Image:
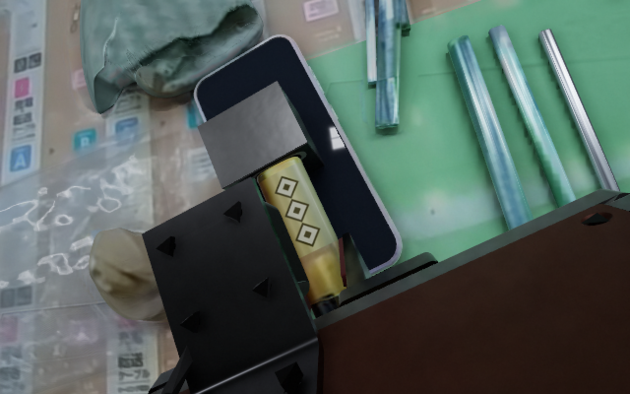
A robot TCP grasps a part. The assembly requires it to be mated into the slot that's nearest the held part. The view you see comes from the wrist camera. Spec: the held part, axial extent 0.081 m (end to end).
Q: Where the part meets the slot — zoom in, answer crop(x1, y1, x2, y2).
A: crop(210, 100, 460, 350)
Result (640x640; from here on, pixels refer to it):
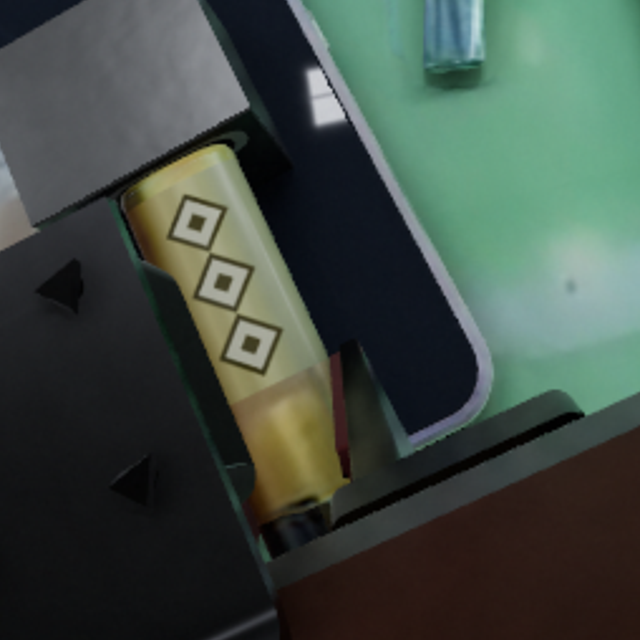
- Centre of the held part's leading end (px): (173, 170)
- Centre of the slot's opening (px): (174, 173)
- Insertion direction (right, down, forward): [-0.42, -0.86, 0.28]
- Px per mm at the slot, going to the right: 5.0
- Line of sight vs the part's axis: 69°
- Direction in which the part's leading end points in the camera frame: [-0.41, -0.88, 0.24]
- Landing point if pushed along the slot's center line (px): (170, 163)
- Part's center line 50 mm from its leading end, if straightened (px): (281, 406)

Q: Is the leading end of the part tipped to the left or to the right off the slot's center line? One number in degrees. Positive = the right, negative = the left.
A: 1

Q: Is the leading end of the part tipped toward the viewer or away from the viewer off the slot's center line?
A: Toward

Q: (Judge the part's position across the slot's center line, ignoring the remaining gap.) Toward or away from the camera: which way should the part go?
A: Away from the camera
